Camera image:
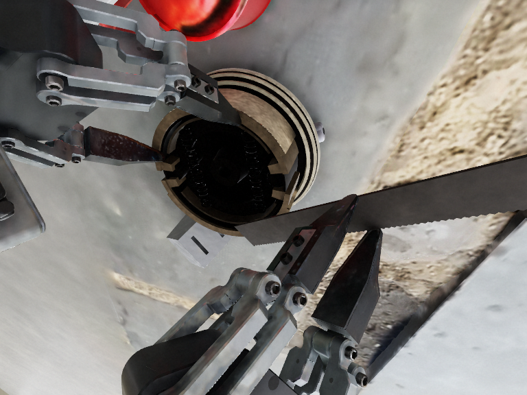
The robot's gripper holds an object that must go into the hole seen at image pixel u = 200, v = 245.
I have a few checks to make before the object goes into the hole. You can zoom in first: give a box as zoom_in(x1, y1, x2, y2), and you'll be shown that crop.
zoom_in(150, 130, 350, 330)
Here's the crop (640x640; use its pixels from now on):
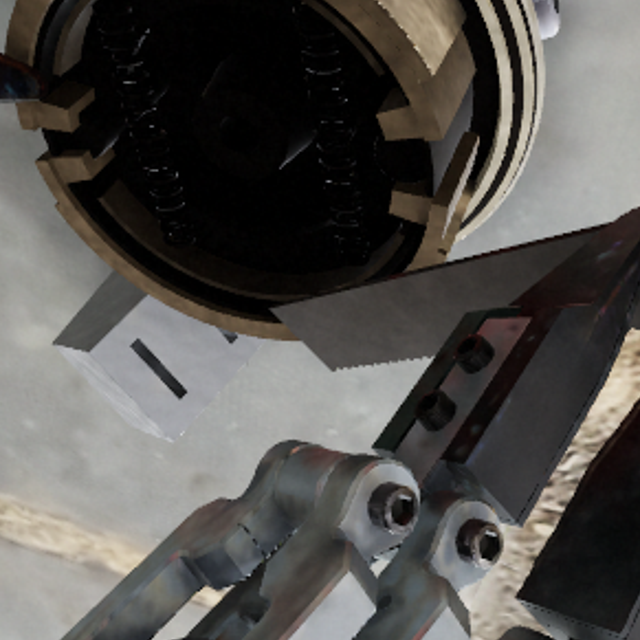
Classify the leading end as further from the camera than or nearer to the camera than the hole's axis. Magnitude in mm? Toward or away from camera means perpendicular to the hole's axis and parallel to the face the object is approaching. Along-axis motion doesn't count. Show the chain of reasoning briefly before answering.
Leading end at [302, 338], hole at [159, 369]
Gap along the axis ≈ 101.2 mm
Pushed straight in, it lands at [154, 320]
Its miss has a component of 14.8 px nearer to the camera
Scale that way ≈ 2.67 px/mm
Offset = 14.8 / 2.67 = 5.5 mm
=> Nearer, 5.5 mm
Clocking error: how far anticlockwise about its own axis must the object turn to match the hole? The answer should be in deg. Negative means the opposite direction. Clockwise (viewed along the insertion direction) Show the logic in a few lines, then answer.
Across its leading end, its midline runs from [270, 306] to [333, 369]
Matched to the hole, that would run from [272, 304] to [331, 371]
So it's rolled about 4° anticlockwise
=> -4
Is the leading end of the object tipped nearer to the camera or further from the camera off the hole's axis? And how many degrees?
Nearer, 3°
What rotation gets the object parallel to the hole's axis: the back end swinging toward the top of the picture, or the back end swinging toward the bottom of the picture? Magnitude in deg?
Down, 10°
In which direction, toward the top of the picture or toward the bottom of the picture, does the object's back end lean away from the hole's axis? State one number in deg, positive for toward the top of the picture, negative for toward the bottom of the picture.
10
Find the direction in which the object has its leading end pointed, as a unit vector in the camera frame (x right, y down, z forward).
[-0.63, 0.21, 0.75]
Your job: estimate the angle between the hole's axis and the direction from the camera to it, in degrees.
23°
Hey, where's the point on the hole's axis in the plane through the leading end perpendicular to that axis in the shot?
[308, 404]
